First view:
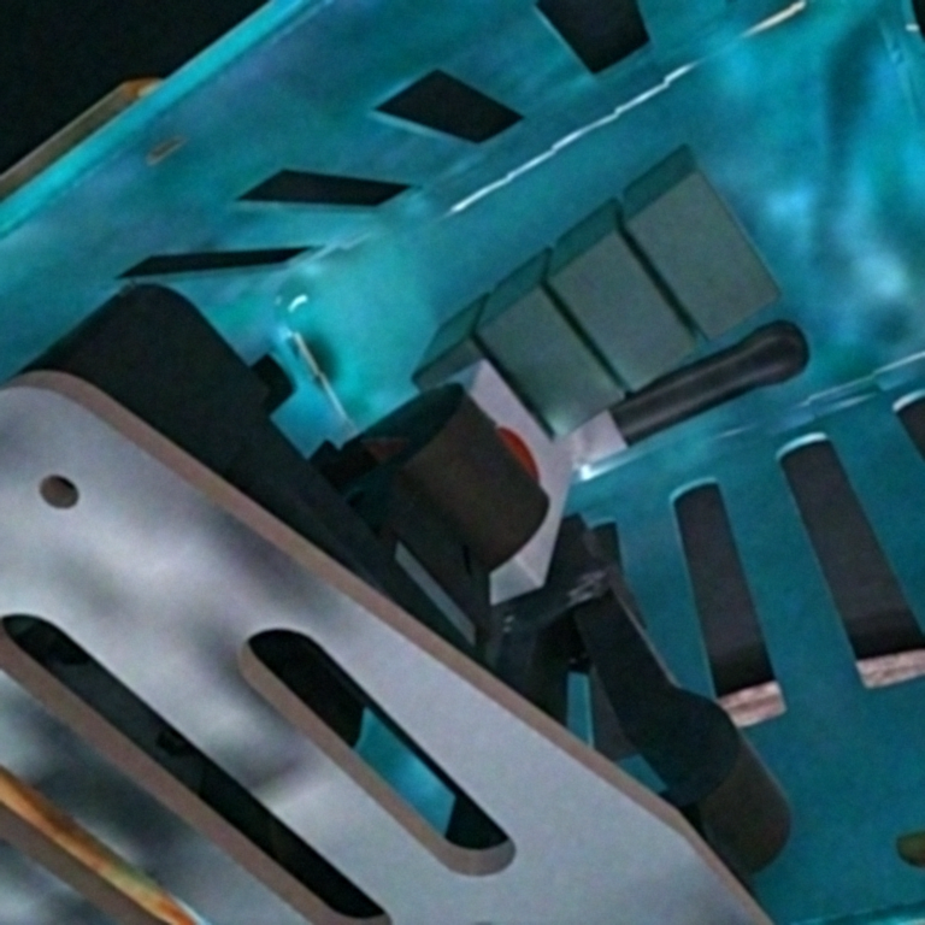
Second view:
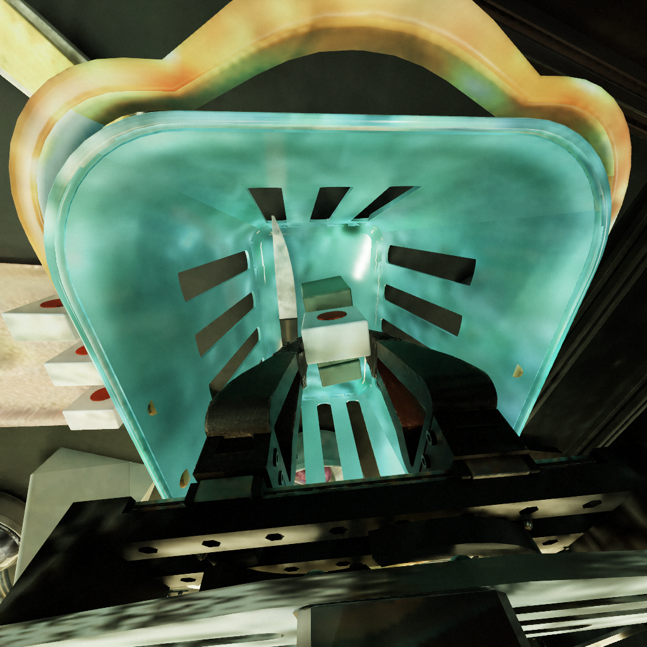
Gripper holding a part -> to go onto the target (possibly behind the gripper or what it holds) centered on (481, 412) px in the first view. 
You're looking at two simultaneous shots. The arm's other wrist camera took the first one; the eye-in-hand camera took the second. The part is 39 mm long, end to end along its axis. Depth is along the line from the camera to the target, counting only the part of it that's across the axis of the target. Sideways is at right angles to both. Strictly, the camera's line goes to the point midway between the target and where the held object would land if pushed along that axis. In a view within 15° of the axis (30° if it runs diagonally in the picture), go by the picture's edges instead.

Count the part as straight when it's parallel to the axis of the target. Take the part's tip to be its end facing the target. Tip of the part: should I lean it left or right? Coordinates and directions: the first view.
Left.
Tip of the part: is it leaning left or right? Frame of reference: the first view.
Right.
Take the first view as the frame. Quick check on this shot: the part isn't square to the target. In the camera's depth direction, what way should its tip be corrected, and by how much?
Away from the camera, 10°
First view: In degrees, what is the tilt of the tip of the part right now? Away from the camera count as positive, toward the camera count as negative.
-10°
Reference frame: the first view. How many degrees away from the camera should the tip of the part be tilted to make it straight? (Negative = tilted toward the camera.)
10°
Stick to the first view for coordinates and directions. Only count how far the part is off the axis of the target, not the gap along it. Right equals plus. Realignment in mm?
-5.1 mm
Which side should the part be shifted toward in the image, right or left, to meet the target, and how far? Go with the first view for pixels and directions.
Left, 5.1 mm
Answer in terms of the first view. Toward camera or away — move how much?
4.2 mm away from the camera.
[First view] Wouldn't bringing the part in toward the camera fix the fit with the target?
No
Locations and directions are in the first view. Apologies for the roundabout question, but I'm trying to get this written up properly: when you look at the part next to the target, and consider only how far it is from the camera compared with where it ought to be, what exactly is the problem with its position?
It's too close to the camera
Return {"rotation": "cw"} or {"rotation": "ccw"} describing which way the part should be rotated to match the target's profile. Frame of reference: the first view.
{"rotation": "ccw"}
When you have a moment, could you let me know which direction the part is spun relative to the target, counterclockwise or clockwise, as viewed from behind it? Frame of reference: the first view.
Clockwise
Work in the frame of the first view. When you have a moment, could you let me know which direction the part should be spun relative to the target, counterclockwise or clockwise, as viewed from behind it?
Counterclockwise
